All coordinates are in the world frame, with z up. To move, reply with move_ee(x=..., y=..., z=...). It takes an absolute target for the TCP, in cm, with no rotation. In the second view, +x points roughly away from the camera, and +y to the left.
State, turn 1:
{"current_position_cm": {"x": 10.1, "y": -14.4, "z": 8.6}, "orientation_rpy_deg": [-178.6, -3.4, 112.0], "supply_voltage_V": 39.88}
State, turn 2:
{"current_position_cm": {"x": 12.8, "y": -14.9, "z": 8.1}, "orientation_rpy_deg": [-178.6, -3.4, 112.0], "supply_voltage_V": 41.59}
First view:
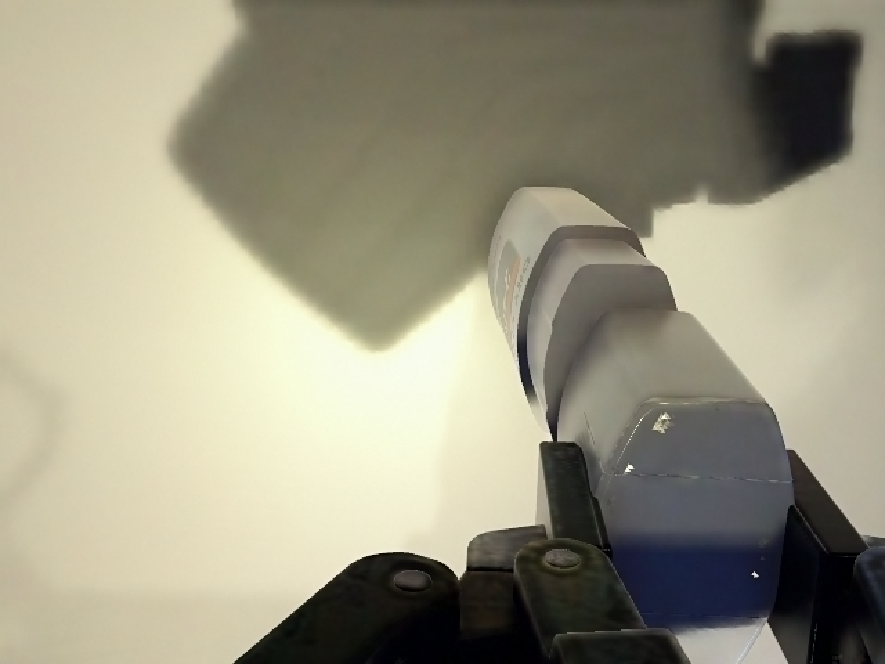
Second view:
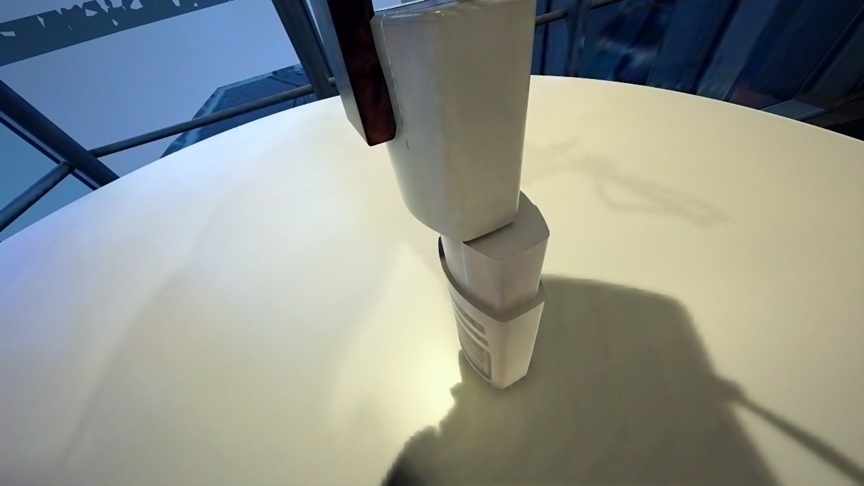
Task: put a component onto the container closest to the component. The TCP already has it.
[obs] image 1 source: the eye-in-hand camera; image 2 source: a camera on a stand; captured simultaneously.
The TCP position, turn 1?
{"x": 10.1, "y": -14.4, "z": 8.6}
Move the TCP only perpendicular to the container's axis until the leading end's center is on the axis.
move_ee(x=12.0, y=-15.7, z=8.1)
